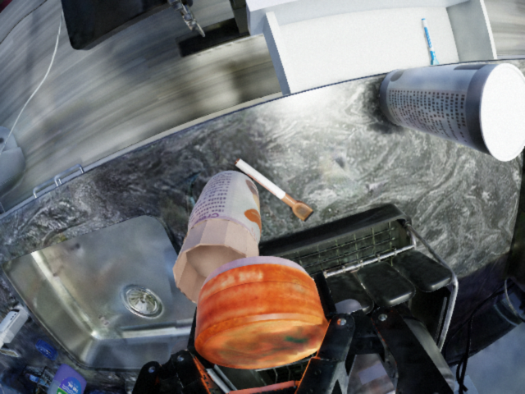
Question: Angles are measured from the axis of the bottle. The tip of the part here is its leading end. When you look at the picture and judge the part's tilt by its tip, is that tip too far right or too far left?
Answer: The tip is too far left.

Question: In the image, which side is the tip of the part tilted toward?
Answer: Left

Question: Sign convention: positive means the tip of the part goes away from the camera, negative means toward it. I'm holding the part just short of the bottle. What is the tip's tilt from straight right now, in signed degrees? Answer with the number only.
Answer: -13

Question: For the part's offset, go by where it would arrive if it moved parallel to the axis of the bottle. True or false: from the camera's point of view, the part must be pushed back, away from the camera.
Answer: True

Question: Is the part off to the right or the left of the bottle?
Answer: It's off to the right.
